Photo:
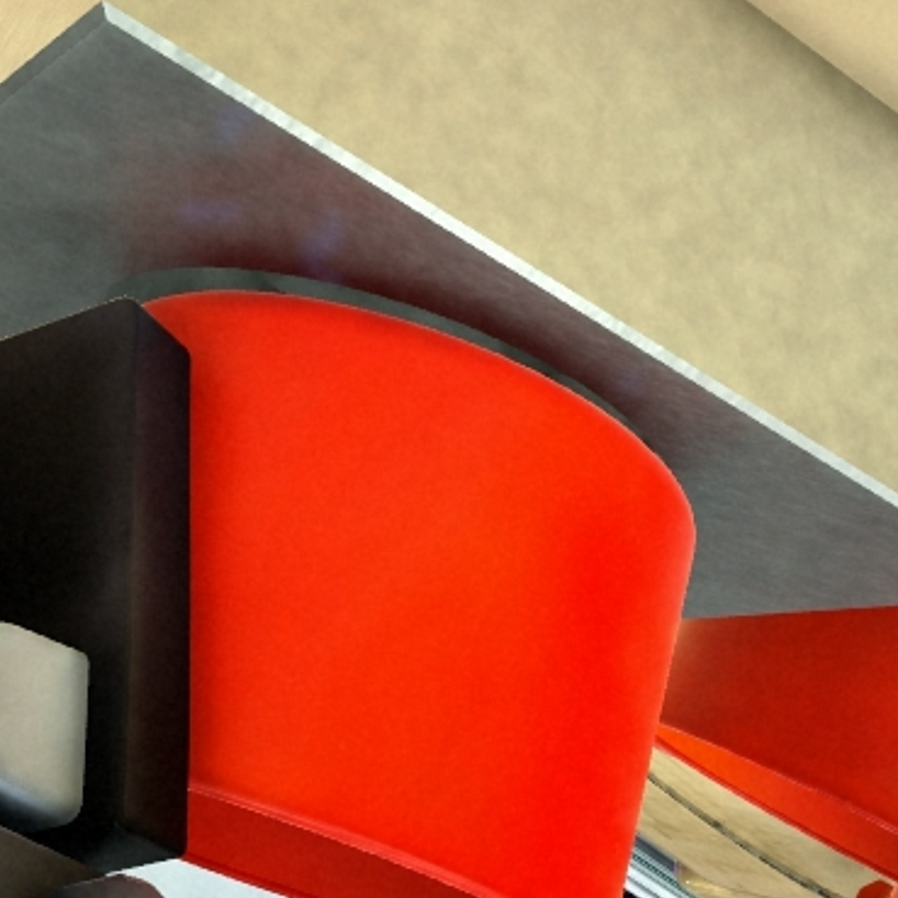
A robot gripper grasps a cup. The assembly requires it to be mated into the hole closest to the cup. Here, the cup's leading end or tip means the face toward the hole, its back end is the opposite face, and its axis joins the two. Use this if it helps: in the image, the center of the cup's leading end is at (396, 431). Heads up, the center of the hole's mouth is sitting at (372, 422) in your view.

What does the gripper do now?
Shift the cup 2 mm left and 9 mm away from the camera. Then guide it straight in.
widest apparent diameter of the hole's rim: 611 px
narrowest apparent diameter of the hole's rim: 210 px
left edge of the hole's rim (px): (86, 328)
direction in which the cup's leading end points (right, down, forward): [0.30, -0.87, 0.39]
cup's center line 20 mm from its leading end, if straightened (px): (321, 663)
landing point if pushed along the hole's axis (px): (408, 393)
